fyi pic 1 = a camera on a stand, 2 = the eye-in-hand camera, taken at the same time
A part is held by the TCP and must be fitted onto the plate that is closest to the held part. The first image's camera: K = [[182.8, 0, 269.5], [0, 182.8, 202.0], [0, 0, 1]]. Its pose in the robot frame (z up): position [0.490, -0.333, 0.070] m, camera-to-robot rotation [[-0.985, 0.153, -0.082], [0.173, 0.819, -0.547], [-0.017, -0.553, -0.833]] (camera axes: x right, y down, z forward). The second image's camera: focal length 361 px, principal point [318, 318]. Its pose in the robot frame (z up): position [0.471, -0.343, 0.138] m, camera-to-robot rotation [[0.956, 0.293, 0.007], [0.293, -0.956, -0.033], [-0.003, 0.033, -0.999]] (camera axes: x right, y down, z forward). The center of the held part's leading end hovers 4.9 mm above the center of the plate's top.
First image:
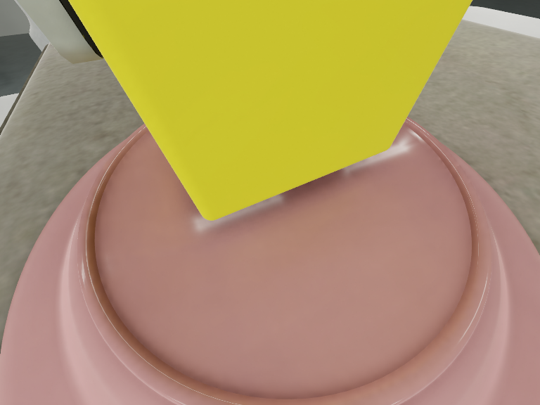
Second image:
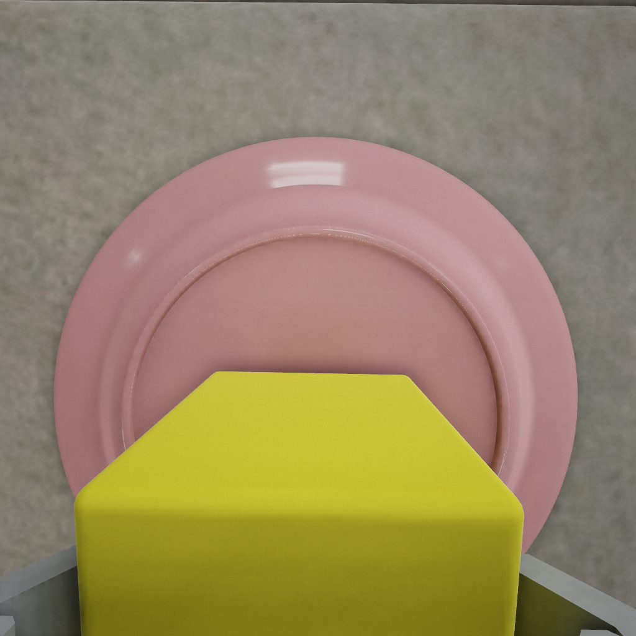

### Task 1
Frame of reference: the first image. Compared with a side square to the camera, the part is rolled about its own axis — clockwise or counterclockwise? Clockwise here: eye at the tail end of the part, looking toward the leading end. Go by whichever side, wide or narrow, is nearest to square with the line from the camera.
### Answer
counterclockwise
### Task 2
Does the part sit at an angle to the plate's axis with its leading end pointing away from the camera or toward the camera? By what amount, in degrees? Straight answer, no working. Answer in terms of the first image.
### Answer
3.9° toward
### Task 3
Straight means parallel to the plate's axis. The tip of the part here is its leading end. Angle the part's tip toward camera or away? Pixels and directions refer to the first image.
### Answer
away
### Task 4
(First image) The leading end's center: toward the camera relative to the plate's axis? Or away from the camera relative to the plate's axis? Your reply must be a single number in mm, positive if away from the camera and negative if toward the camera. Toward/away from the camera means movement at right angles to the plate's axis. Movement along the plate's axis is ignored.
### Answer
12
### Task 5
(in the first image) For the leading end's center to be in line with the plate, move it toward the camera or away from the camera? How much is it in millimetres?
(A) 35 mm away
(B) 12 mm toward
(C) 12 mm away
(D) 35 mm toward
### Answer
B
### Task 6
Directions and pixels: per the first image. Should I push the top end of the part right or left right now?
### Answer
Right
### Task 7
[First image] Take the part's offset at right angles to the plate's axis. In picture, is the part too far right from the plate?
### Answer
No
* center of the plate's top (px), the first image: [277, 165]
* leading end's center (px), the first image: [265, 132]
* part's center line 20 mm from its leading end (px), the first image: [260, 67]
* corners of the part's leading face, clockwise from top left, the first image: [173, 117], [293, 86], [389, 152], [208, 226]
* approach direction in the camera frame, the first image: [0.02, 0.55, 0.83]
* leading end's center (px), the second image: [309, 466]
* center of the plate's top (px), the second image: [315, 420]
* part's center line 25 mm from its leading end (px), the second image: [306, 521]
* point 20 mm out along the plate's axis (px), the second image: [314, 444]
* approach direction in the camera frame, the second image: [0.00, -0.03, 1.00]
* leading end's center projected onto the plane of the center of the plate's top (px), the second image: [310, 460]
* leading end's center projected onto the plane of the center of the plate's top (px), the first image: [266, 143]
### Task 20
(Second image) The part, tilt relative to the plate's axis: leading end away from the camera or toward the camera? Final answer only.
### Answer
toward
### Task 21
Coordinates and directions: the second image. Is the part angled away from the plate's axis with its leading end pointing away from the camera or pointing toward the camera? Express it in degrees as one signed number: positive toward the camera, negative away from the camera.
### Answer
4.3
